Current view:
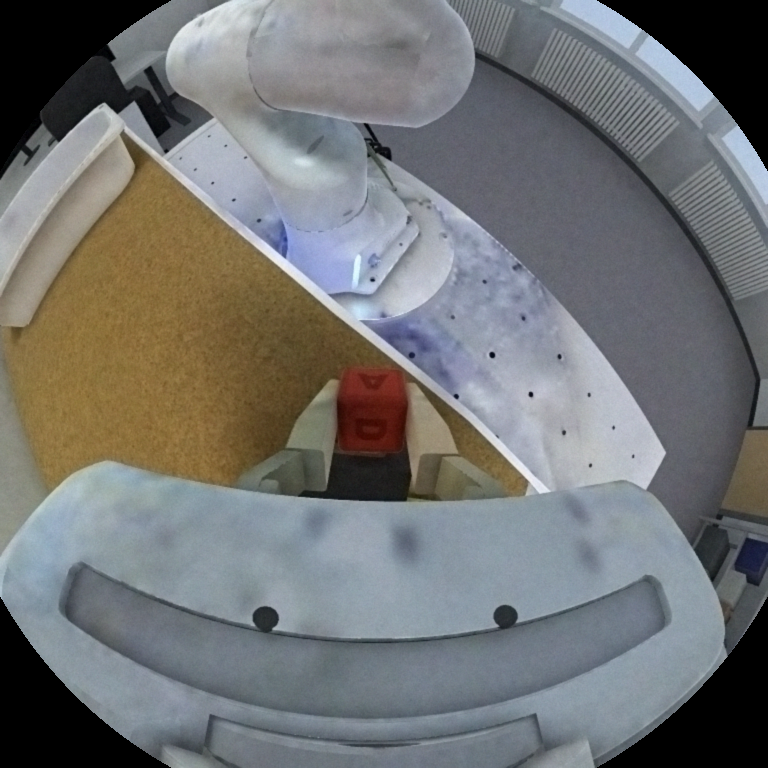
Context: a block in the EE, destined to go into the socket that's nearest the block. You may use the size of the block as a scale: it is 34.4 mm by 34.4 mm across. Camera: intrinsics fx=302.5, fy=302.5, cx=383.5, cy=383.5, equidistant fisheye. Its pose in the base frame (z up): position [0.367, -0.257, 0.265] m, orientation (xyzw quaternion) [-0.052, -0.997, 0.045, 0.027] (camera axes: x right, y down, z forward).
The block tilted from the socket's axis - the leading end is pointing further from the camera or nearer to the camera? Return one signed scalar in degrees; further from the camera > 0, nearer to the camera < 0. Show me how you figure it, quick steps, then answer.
If it were straight, the block would be seen about 60° from end-on
It's seen about 50° from end-on
Its rear end leans 60 - 50 = 10° nearer to the camera, so its leading end points further from the camera
Final answer: 10

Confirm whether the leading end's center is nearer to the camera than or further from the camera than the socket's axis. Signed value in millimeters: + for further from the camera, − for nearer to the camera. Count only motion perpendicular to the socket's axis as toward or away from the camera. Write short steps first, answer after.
Leading end at (370, 434), socket at (350, 433)
Gap along the axis ≈ 11.8 mm
Pushed straight in, it lands at (369, 451)
Its miss has a component of 15.5 px nearer to the camera
Scale that way ≈ 0.86 px/mm
Offset = 15.5 / 0.86 = 18.0 mm
Final answer: -18.0

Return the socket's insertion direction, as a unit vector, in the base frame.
[0.18, 0.88, -0.44]

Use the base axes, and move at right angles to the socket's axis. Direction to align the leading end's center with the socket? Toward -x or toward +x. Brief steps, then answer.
Move to the right ≈ -12.4 mm, along [-0.98, 0.19, -0.02]
Move further from the camera ≈ 17.9 mm, along [-0.06, -0.44, -0.90]
x: -12.4 × -0.98 + 17.9 × -0.06 = 11.1 mm
Final answer: +x

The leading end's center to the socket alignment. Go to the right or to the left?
left

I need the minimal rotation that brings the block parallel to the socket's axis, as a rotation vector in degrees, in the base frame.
[9, -3, -3]

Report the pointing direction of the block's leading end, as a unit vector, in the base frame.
[0.11, 0.80, -0.58]

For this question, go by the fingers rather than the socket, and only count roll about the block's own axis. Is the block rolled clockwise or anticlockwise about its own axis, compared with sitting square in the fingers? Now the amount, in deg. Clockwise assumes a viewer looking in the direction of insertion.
0 degrees

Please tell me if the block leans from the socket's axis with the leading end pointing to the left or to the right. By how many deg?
right, 3 degrees

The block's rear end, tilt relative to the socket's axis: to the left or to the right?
left
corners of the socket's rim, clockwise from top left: (324, 416), (381, 422), (380, 454), (313, 447)
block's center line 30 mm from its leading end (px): (372, 389)
